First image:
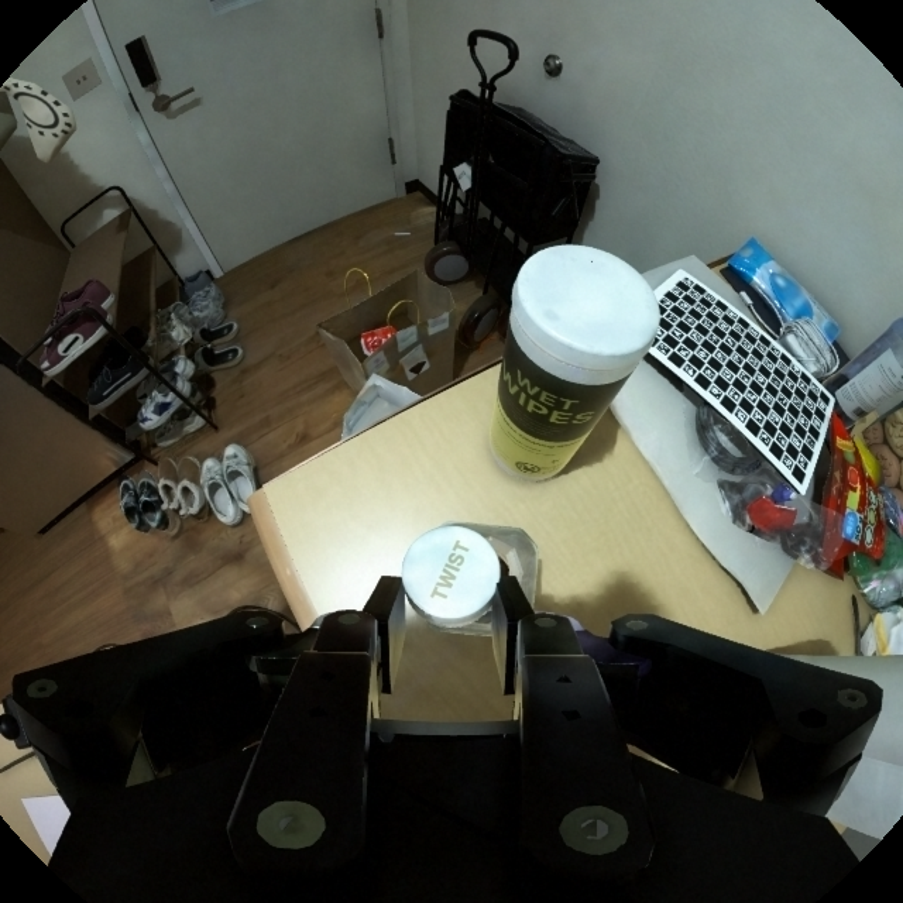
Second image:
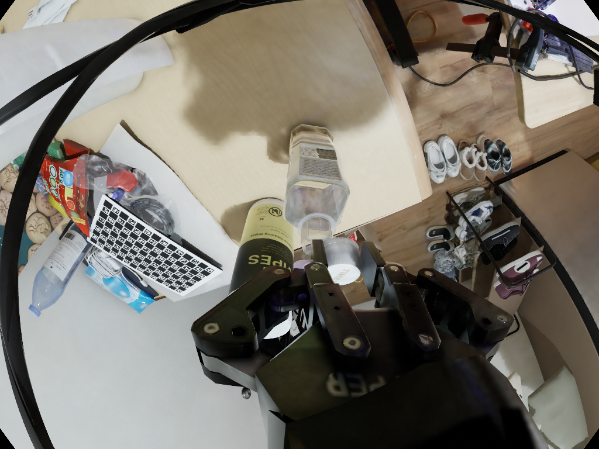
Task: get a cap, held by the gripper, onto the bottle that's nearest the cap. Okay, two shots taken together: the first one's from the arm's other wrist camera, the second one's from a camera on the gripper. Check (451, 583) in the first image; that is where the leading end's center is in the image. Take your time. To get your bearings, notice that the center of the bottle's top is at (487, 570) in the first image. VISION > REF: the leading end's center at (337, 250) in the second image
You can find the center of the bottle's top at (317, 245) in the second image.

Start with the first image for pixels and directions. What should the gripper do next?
Swing the cap's tail end 7 degrees toward the bottom of the picture, pivoting on its leading end. Move the cap 0.0137 m to the right and 0.0051 m toward the top of the picture. Then push it straight on.
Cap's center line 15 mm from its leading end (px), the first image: (450, 575)
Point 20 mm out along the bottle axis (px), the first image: (493, 566)
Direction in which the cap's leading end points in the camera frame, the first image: [0.02, 0.48, 0.88]
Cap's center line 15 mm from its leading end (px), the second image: (339, 267)
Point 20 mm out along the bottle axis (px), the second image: (318, 264)
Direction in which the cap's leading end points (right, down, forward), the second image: [0.00, -0.73, 0.68]
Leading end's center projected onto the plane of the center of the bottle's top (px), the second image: (336, 241)
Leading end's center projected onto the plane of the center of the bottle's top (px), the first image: (451, 584)
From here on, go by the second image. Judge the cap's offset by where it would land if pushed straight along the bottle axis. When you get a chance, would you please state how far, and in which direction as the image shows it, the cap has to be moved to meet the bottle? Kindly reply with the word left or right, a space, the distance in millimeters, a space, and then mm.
left 14.3 mm
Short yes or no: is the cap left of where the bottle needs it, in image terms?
No
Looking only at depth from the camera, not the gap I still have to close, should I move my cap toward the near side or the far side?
Toward the far side.
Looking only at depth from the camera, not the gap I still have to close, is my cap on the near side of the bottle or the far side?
It's on the near side.
